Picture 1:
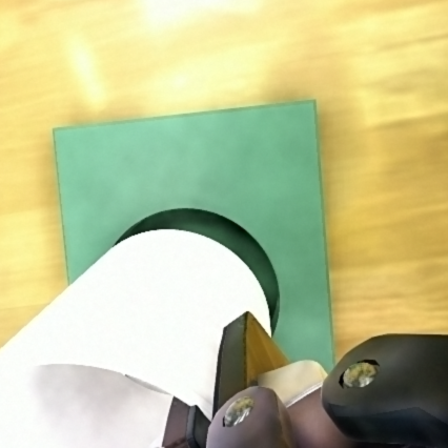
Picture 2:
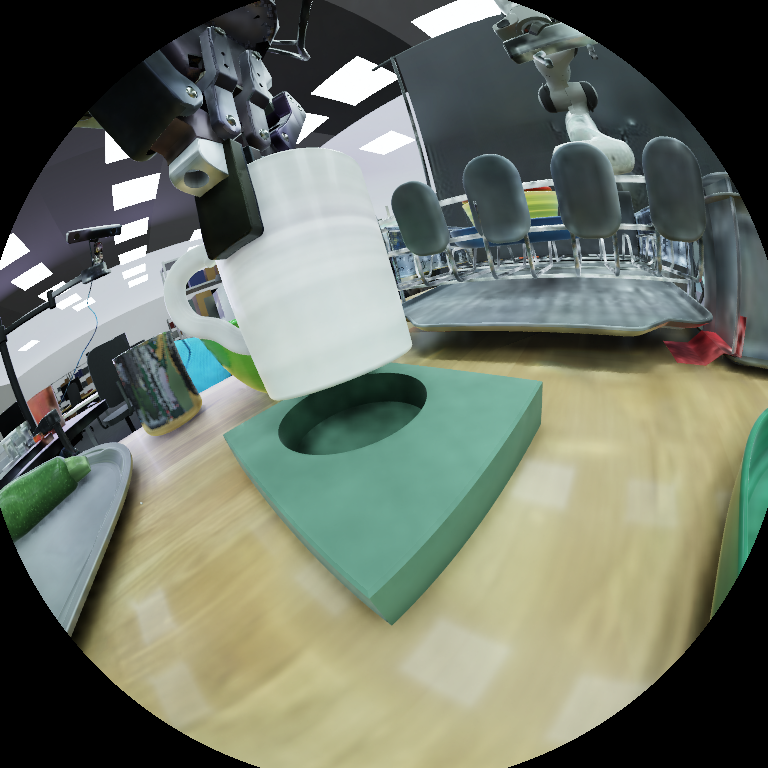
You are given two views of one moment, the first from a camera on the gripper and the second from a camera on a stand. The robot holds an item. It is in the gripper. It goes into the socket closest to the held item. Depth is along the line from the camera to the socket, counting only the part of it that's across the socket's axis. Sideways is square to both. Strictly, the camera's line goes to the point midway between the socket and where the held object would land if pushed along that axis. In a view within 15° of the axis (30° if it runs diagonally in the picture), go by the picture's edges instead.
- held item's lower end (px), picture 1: (174, 316)
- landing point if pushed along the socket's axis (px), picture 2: (351, 402)
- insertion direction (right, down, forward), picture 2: [0.23, 0.89, 0.39]

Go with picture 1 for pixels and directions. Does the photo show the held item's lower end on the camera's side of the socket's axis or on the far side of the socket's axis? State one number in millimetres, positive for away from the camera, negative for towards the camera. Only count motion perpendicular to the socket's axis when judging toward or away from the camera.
3
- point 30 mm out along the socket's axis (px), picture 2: (329, 341)
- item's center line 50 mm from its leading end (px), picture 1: (137, 411)
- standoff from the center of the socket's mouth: 16 mm
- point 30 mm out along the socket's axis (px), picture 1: (173, 323)

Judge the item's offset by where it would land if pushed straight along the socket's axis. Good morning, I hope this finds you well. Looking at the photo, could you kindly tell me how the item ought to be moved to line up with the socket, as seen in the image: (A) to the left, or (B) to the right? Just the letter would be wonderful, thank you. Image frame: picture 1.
B

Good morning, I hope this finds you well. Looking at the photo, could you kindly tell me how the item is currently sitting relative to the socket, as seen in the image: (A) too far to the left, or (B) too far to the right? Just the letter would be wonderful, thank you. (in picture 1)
A
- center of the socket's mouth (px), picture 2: (350, 405)
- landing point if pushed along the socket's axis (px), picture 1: (180, 304)
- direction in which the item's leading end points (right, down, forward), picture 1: [0.21, -0.25, 0.95]
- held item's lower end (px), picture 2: (341, 370)
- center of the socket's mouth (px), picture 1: (186, 298)

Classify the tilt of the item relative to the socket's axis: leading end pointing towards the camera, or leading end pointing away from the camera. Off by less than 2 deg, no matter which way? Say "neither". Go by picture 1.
towards
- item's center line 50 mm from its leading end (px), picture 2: (302, 261)

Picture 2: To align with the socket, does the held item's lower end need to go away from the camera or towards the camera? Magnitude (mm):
towards, 3 mm

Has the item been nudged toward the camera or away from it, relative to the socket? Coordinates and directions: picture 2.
Away from it
